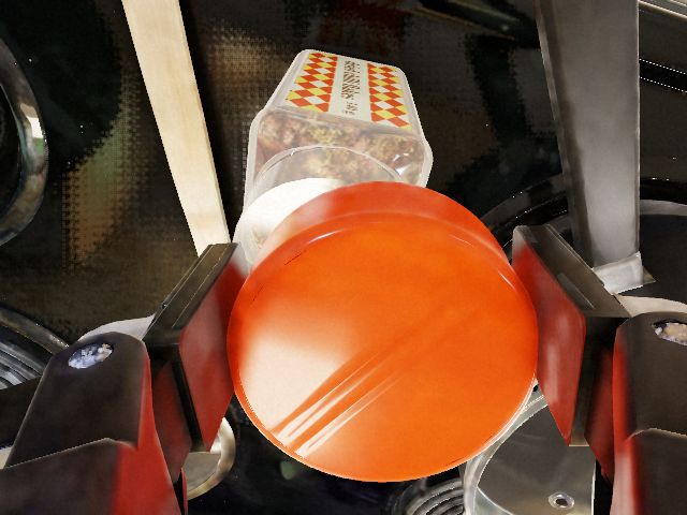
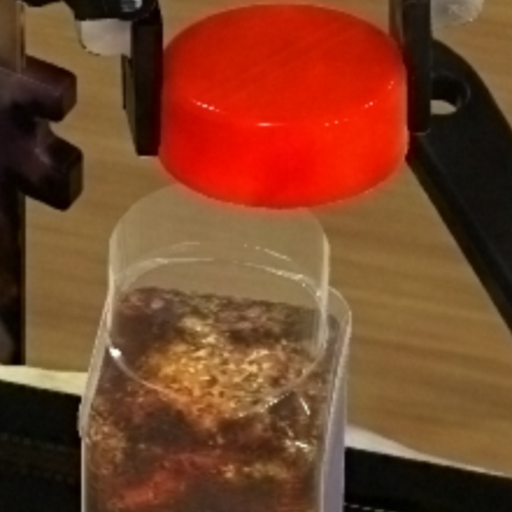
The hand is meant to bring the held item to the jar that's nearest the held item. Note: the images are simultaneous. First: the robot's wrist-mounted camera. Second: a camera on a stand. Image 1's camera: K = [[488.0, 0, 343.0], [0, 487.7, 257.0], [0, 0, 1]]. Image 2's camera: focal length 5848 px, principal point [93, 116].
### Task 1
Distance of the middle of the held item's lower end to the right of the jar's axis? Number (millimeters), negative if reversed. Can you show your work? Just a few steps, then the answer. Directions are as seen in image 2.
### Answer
Leading end at [281, 143], jar at [219, 253]
Gap along the axis ≈ 27.8 mm
Pushed straight on, it lands at [277, 233]
Its miss has a component of 57.7 px to the right
Scale that way ≈ 4.37 px/mm
Offset = 57.7 / 4.37 = 13.2 mm
=> 13.2
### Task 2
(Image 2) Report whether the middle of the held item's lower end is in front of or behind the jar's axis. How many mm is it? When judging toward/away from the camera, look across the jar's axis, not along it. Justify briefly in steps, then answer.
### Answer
Image 2: leading end at [281, 143], jar at [219, 253]
Image 1: leading end at [378, 310], jar at [324, 264]
Let g be the gap along the axis, d the offset away from image 2's camera, and s the offset to the right in image 2
s ≈ 13.2 mm
In image 2 it looks 25.2 mm out along the axis: 0.73 g + 0.69 d = 25.2
In image 1 it looks 8.7 mm out along the axis: 0.56 g - 0.83 d - 0.04 s = 8.7
Solving: g = 27.5 mm, d = 7.4 mm
=> behind, 7.4 mm
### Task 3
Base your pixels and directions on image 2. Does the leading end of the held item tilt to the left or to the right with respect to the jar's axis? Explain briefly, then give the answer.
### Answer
Leading end at [281, 143]
20 mm back along its center line: [281, 67]
If it were straight, that would be at [284, 78]
The difference has a component of 3.5 px to the left
At about 4.46 px/mm, that's 3.5 / 4.46 = 0.8 mm
Its tail end leans asin(0.8 / 20) = 2° that way, so its leading end points to the right
=> right
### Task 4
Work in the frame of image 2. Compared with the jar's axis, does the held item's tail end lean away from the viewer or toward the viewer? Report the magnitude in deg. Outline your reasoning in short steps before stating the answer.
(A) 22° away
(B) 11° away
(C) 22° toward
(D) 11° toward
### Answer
If it were straight, the held item would be seen about 48° from end-on
It's seen about 59° from end-on
Its tail end leans 59 - 48 = 11° away from the viewer, so its leading end points toward the viewer
=> B
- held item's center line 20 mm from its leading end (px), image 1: [380, 362]
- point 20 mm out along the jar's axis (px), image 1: [319, 310]
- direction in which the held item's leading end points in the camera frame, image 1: [0.05, -0.36, 0.93]
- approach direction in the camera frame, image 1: [0.03, -0.54, 0.84]
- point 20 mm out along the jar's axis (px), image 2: [221, 189]
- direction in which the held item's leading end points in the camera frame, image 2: [0.02, 0.86, 0.51]
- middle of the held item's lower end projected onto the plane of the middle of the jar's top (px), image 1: [375, 244]
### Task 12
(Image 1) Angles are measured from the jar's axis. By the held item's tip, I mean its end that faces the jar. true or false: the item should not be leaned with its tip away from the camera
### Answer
true
